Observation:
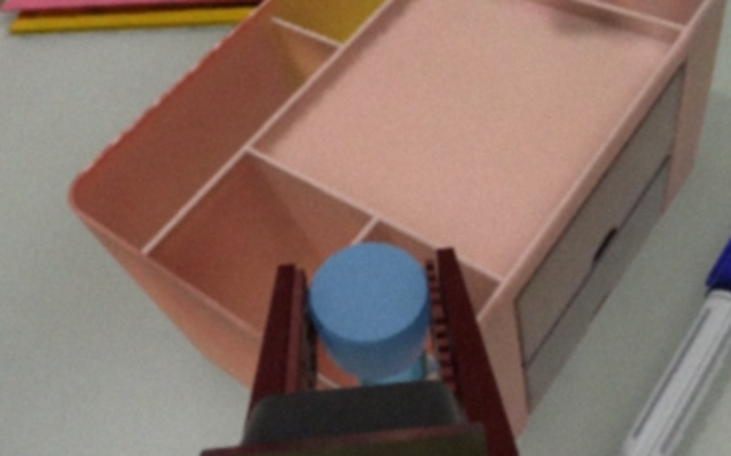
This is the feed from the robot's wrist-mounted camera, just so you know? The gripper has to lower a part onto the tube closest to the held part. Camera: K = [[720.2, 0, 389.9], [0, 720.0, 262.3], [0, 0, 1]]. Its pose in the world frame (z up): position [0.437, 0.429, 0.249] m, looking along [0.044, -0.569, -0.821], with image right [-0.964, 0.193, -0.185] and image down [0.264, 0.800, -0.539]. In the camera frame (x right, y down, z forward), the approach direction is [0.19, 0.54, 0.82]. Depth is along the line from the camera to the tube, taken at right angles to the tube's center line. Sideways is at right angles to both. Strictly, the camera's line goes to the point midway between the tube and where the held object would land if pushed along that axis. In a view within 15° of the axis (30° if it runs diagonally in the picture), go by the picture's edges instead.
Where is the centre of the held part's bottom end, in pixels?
[376, 334]

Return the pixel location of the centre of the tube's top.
[392, 366]

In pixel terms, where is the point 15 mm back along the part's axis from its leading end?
[370, 303]

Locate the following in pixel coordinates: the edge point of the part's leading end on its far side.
[358, 294]

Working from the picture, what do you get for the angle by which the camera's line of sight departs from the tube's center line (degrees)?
27°

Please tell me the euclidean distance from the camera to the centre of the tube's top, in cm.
20.2 cm

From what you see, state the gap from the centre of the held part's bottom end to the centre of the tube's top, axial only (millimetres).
24.7 mm

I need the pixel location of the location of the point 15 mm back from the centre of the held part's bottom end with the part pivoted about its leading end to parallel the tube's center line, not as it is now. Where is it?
[362, 305]

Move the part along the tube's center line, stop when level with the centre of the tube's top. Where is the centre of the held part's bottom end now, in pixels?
[394, 375]

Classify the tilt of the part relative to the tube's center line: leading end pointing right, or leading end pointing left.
Left

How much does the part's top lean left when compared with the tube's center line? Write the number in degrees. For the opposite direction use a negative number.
-7

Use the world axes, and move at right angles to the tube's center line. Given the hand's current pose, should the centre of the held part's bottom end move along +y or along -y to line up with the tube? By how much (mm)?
-y, 2.9 mm

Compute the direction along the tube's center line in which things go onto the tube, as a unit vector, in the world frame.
[0.00, 0.00, -1.00]

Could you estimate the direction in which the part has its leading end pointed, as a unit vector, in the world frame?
[0.12, 0.00, -0.99]

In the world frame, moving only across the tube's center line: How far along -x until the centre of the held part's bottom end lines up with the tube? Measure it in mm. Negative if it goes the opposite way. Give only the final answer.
0.1

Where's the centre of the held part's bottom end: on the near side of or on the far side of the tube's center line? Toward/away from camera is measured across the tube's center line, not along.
Near side

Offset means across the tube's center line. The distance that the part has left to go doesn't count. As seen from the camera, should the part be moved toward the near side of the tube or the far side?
far

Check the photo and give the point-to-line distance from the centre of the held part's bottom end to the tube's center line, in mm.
2.9 mm

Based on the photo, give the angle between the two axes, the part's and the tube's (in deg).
7°
